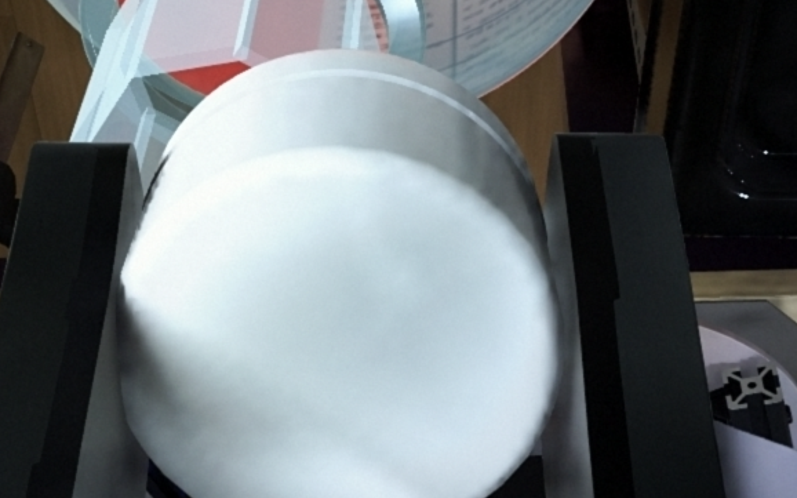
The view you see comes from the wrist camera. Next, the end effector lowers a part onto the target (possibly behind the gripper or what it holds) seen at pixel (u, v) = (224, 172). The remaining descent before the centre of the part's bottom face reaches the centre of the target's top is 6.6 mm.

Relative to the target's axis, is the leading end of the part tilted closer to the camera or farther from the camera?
Farther

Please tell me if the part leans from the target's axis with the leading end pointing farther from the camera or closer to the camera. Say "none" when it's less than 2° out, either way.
Farther
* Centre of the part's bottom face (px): [343, 236]
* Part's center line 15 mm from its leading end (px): [333, 326]
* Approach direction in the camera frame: [0.07, -0.66, 0.74]
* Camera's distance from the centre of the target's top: 11.6 cm
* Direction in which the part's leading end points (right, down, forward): [0.05, -0.41, 0.91]
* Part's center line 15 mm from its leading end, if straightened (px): [329, 378]
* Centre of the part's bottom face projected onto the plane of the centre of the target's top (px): [348, 183]
